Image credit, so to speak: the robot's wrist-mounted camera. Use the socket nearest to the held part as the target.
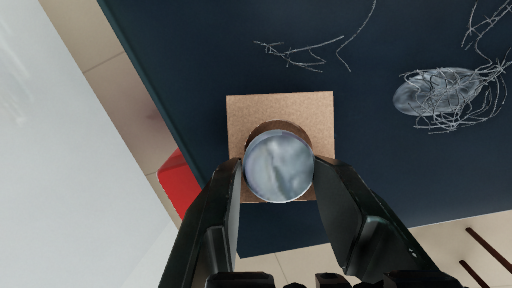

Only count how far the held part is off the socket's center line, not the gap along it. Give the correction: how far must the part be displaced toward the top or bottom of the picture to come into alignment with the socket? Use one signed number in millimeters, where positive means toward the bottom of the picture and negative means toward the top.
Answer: -4.1 mm

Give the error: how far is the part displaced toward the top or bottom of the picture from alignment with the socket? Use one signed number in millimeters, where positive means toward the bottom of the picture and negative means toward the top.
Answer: +4.1 mm

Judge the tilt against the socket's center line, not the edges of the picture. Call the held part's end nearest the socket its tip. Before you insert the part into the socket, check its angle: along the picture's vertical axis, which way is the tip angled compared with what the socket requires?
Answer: Up

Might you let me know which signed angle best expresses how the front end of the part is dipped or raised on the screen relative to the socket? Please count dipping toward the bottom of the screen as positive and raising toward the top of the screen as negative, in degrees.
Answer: -7°

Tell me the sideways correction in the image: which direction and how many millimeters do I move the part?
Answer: Right, 1.4 mm

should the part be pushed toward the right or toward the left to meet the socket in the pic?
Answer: toward the right

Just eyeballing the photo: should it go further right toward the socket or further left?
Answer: It should go further right.
